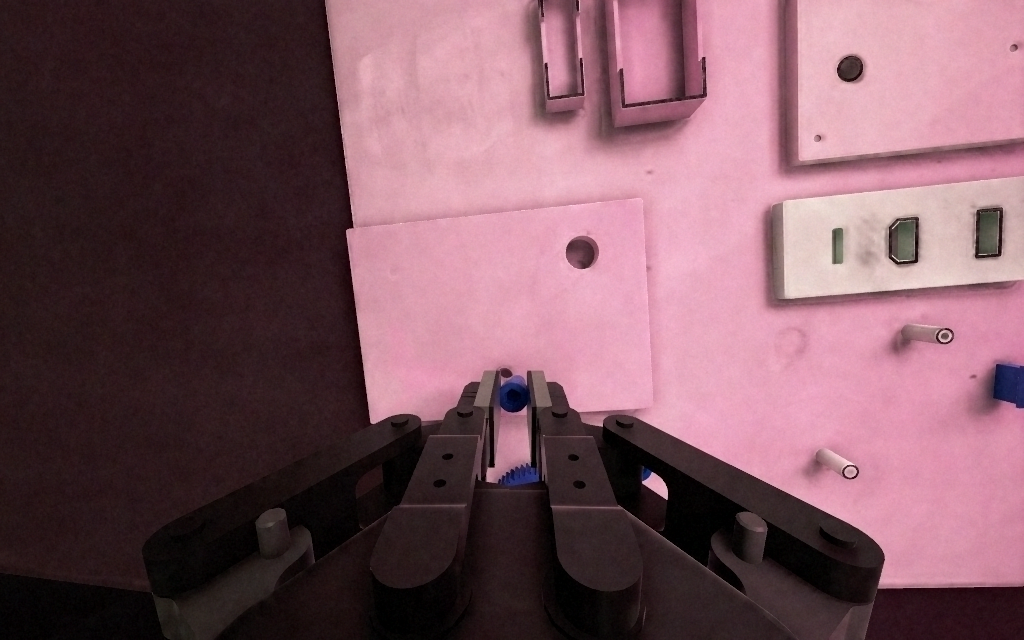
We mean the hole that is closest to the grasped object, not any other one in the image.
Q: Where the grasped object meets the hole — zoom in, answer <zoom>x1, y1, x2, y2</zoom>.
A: <zoom>470, 340, 570, 440</zoom>
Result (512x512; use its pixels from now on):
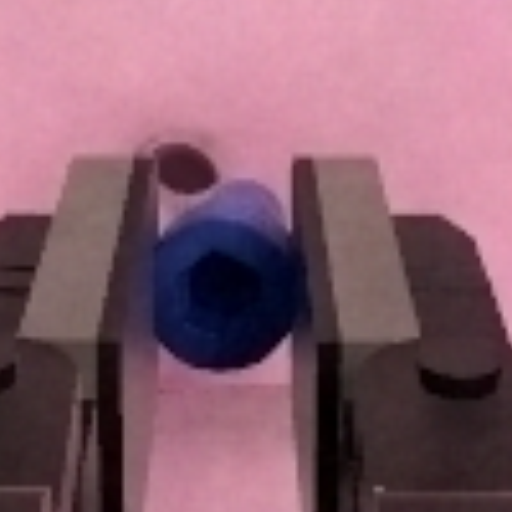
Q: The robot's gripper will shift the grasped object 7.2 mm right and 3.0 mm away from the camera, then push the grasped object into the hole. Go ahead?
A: Not yet. That move goes the wrong way. Tilt the grasped object's tail end 3 deg away from the camera, pivoting on its leading end. Move the grasped object 7.2 mm left and 3.0 mm away from the camera. Then guide it straight in.
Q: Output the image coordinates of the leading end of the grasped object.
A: (244, 220)
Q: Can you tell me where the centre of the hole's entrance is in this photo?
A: (176, 185)
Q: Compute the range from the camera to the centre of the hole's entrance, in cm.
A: 19.1 cm
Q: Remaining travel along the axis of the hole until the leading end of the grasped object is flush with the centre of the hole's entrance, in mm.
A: 14.9 mm
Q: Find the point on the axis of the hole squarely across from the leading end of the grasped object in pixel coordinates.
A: (160, 226)
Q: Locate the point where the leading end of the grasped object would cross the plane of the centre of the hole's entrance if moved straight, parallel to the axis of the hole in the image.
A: (253, 180)
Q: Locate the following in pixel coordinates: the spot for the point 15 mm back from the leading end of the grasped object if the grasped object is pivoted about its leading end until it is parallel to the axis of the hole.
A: (232, 268)
